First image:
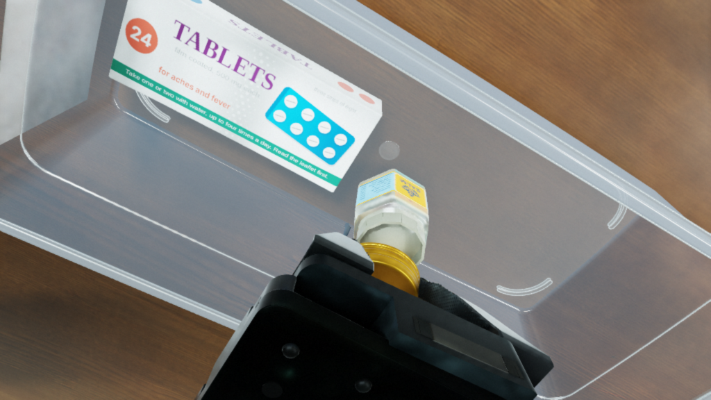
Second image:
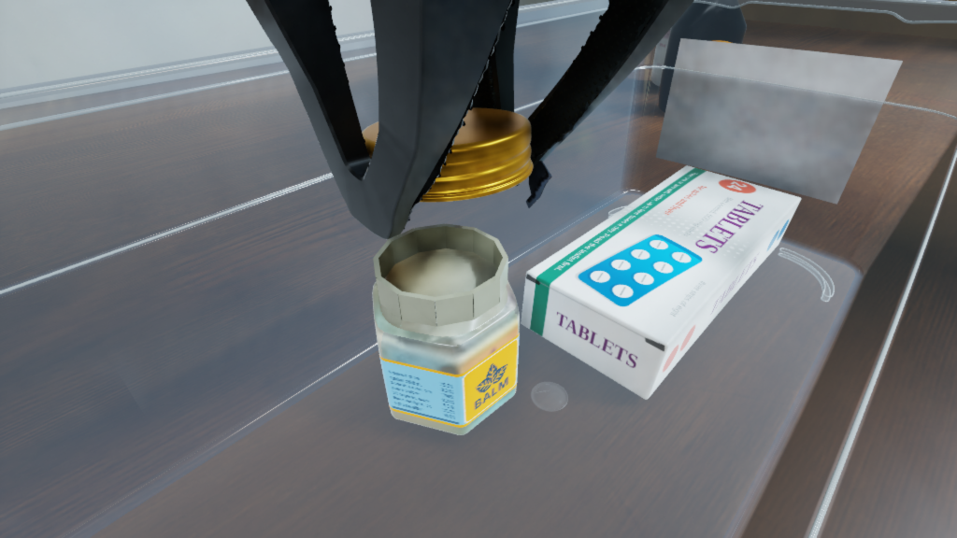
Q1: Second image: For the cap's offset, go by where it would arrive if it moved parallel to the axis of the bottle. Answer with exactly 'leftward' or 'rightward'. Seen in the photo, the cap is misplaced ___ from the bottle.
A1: rightward

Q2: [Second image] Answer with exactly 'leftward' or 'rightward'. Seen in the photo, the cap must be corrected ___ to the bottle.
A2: leftward

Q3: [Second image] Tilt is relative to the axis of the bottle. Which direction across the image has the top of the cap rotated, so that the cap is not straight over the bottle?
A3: Left

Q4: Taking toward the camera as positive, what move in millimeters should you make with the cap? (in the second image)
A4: 6.0 mm

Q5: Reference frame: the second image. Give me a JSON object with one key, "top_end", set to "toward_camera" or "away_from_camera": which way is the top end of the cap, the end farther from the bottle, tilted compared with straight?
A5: {"top_end": "away_from_camera"}
